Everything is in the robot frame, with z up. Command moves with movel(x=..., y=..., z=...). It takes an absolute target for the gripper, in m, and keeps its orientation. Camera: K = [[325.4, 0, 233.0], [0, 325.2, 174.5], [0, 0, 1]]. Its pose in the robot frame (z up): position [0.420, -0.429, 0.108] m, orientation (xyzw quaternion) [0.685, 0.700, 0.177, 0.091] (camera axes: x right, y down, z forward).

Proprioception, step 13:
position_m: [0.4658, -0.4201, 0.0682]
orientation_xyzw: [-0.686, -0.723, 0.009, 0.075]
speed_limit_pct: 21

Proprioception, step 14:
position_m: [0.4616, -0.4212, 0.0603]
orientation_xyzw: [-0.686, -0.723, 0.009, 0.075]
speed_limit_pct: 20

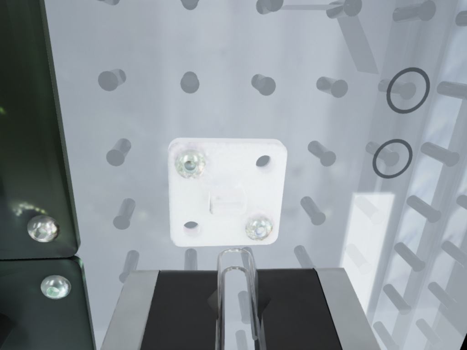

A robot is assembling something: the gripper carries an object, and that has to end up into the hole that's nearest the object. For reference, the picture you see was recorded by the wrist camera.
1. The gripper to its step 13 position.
movel(x=0.4658, y=-0.4201, z=0.0682)
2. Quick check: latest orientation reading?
[-0.686, -0.723, 0.009, 0.075]
